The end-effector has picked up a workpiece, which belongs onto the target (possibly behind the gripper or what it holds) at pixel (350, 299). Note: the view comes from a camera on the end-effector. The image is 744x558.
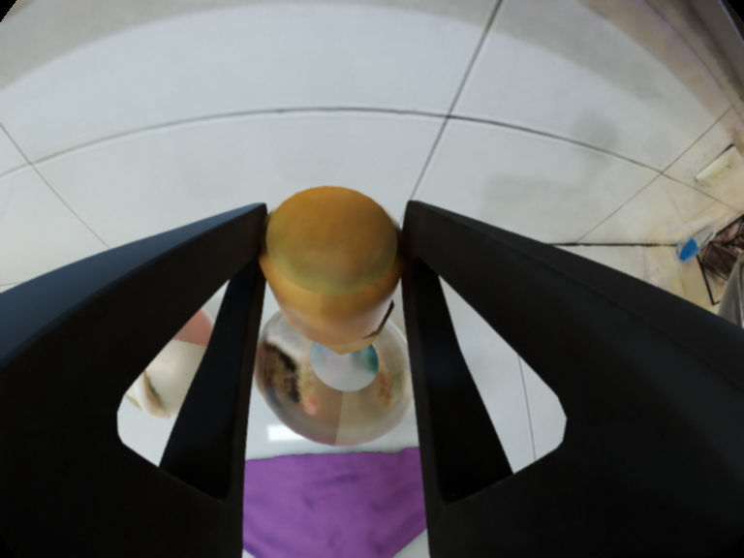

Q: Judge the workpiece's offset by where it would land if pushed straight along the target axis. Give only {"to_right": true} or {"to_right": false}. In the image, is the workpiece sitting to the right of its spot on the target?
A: {"to_right": false}
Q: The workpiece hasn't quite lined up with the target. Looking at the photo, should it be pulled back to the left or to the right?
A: It should be pulled back to the right.
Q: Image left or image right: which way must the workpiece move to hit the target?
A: Image right
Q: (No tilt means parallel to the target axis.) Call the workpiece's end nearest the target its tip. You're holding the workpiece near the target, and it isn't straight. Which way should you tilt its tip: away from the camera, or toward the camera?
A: away
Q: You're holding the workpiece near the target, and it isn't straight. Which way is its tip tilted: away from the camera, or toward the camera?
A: toward
